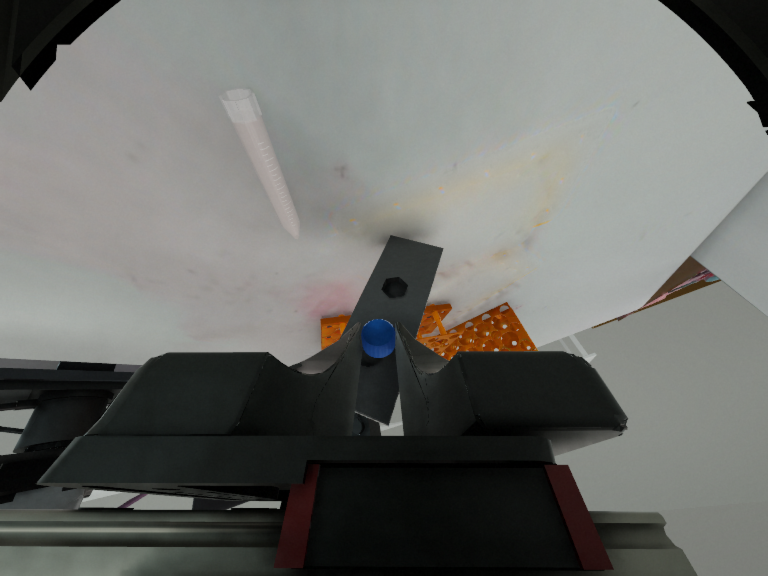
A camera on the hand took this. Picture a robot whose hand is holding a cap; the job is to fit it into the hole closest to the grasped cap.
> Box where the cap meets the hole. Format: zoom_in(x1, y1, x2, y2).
zoom_in(320, 310, 420, 410)
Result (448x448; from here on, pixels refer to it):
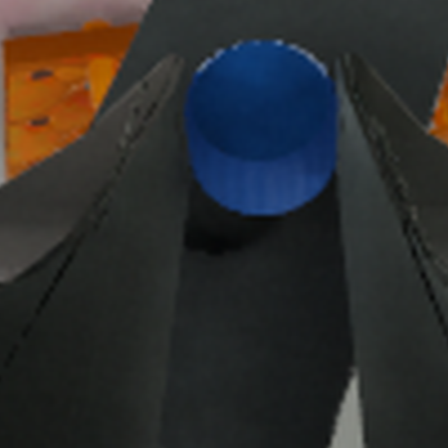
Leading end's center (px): (264, 144)
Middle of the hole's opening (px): (219, 180)
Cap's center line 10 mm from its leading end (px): (260, 108)
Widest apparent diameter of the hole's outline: 146 px
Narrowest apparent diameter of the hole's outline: 139 px
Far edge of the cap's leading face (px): (251, 82)
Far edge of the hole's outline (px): (208, 113)
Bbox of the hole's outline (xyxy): [147, 112, 290, 253]
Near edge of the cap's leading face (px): (277, 213)
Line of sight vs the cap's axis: 29°
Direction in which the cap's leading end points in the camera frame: [0.03, 0.67, 0.74]
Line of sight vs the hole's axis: 19°
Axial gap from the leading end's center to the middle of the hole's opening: 24.3 mm
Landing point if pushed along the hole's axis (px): (269, 196)

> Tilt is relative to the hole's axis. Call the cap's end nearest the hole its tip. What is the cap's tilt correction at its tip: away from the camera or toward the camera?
The tip needs 9° away from the camera.

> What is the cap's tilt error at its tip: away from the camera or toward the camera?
The tip is off by 9° toward the camera.

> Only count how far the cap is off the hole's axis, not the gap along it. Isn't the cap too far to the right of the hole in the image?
Yes

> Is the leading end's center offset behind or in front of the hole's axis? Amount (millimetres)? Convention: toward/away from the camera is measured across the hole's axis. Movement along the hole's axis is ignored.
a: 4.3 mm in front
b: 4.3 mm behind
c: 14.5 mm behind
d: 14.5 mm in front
a

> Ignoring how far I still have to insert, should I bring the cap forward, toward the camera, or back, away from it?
I should bring it back.
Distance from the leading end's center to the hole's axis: 8.8 mm
